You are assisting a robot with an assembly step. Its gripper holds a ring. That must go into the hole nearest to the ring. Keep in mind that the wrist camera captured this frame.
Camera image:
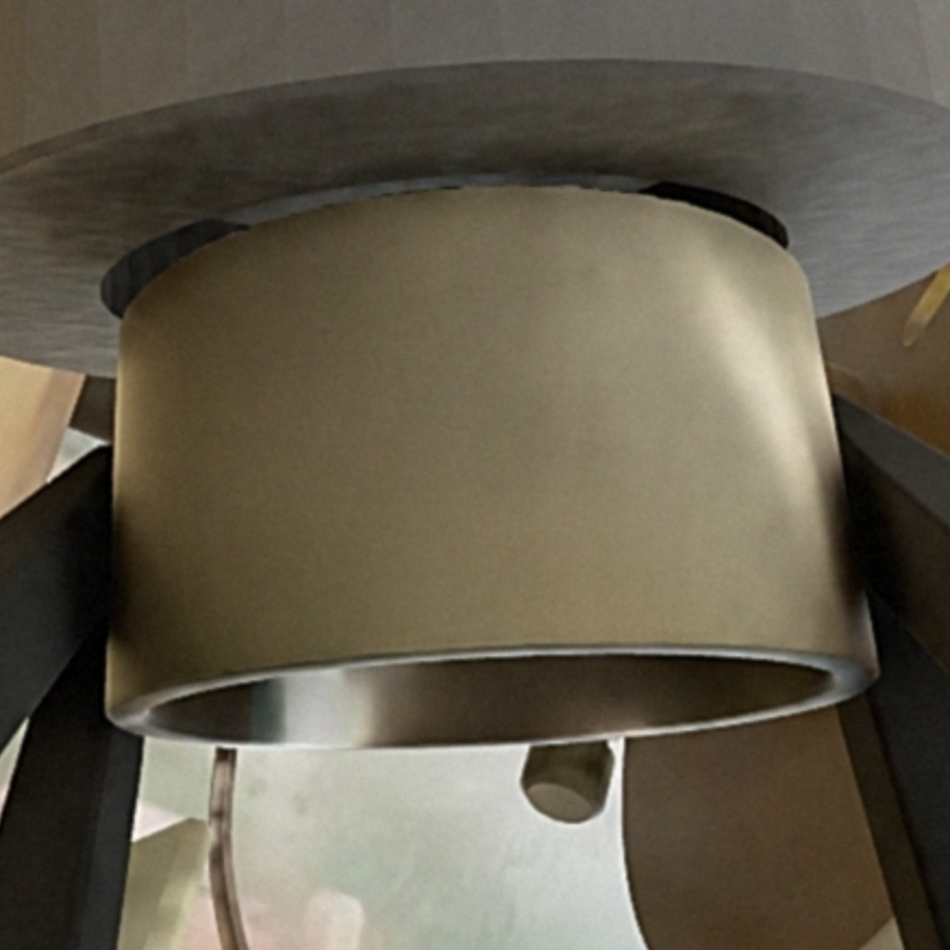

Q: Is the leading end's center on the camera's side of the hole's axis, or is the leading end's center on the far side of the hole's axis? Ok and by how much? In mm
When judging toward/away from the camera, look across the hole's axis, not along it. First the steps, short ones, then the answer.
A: Leading end at (461, 337), hole at (441, 286)
Gap along the axis ≈ 5.4 mm
Pushed straight in, it lands at (455, 274)
Its miss has a component of 10.7 px towards the camera
Scale that way ≈ 3.0 px/mm
Offset = 10.7 / 3.0 = 3.6 mm
Answer: 3.6 mm to the camera's side
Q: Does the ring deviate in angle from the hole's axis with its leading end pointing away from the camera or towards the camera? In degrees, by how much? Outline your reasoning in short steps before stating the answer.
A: If it were straight, the ring would be seen about 78° from end-on
It's seen about 69° from end-on
Its tail end leans 78 - 69 = 9° towards the camera, so its leading end points away from the camera
Answer: 9° away
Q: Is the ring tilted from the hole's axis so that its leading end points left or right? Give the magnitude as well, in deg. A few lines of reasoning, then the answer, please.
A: Leading end at (461, 337)
20 mm back along its center line: (478, 581)
If it were straight, that would be at (481, 586)
The difference has a component of 2.8 px left
At about 12.93 px/mm, that's 2.8 / 12.93 = 0.2 mm
Its tail end leans asin(0.2 / 20) = 1° that way, so its leading end points right
Answer: 1° right
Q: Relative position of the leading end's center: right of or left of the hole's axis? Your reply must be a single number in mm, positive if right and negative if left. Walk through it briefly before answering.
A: Leading end at (461, 337), hole at (441, 286)
Gap along the axis ≈ 5.4 mm
Pushed straight in, it lands at (455, 274)
Its miss has a component of 15.0 px right
Scale that way ≈ 11.83 px/mm
Offset = 15.0 / 11.83 = 1.3 mm
Answer: 1.3
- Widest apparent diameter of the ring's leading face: 689 px
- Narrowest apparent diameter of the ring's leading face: 253 px
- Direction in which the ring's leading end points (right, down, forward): [-0.04, -0.91, 0.42]
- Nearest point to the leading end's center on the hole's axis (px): (446, 347)
